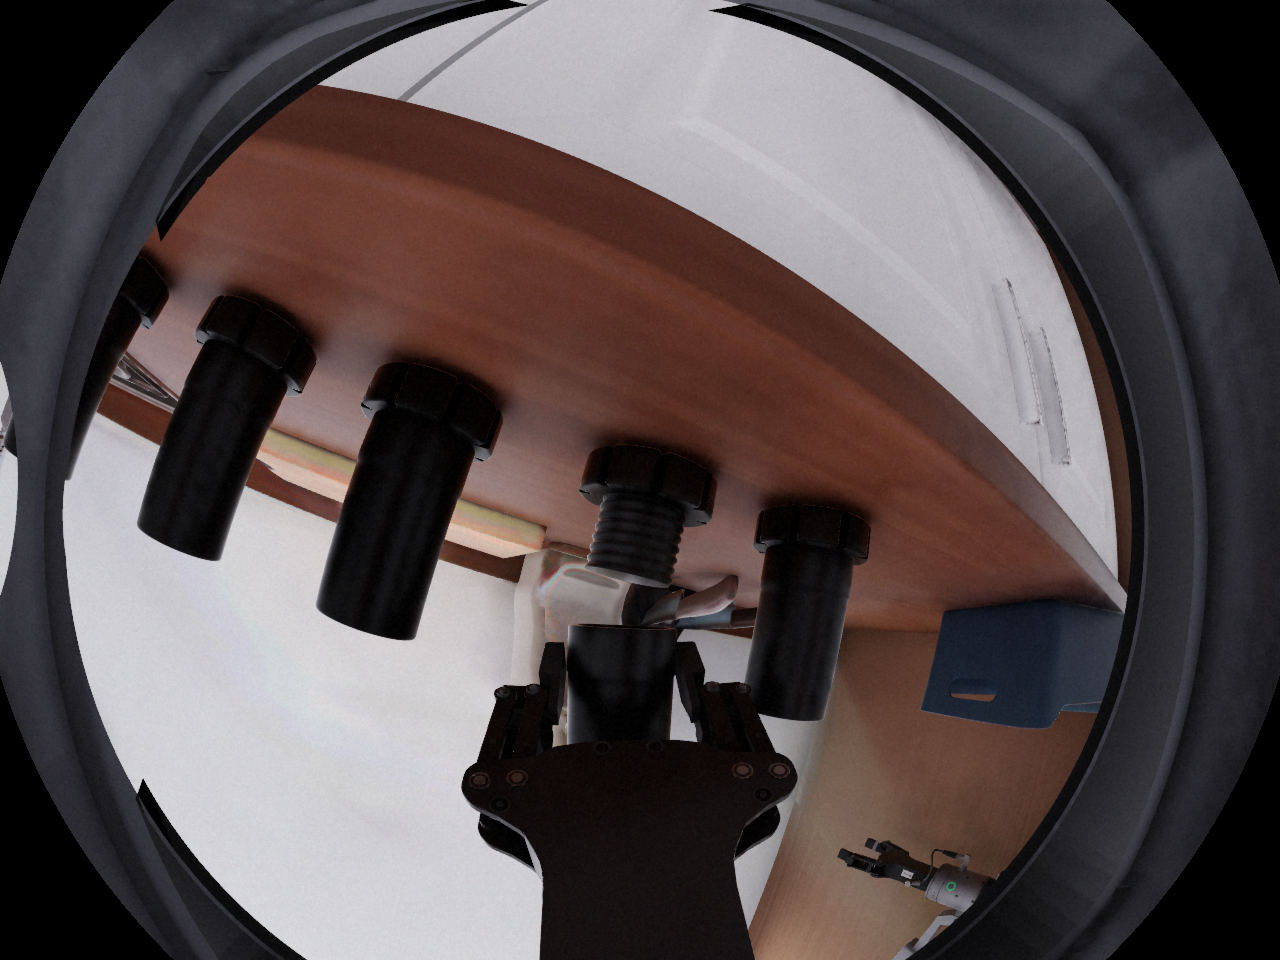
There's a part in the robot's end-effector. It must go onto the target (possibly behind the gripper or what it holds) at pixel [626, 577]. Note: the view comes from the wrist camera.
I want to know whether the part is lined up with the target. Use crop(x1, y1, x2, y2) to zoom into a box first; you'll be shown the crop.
crop(450, 510, 710, 770)
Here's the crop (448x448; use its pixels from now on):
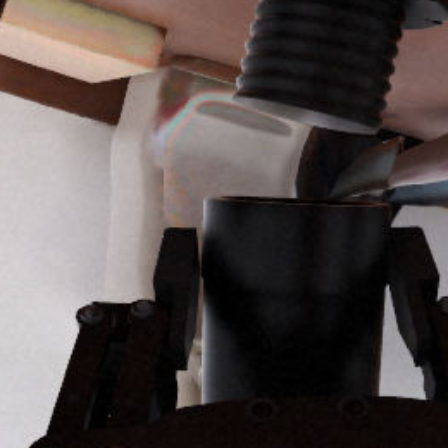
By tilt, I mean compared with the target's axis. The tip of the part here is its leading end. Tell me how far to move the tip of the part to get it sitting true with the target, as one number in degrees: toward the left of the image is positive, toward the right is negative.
-10.8°
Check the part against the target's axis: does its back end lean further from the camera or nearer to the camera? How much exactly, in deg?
1.2° further
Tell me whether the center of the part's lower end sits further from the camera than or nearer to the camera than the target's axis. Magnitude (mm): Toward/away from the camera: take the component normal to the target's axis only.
Can't tell exactly from this view: somewhere between 1.0 mm nearer and 17.0 mm further. A closer look or another angle would help.
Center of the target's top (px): (304, 117)
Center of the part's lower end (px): (298, 200)
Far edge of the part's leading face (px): (297, 198)
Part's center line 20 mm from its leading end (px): (294, 285)
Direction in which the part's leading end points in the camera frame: [0.04, -0.96, 0.28]
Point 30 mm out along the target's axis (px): (274, 242)
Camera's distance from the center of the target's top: 18.5 cm
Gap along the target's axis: 19.3 mm
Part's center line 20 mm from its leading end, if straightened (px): (278, 283)
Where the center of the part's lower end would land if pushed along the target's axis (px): (316, 120)
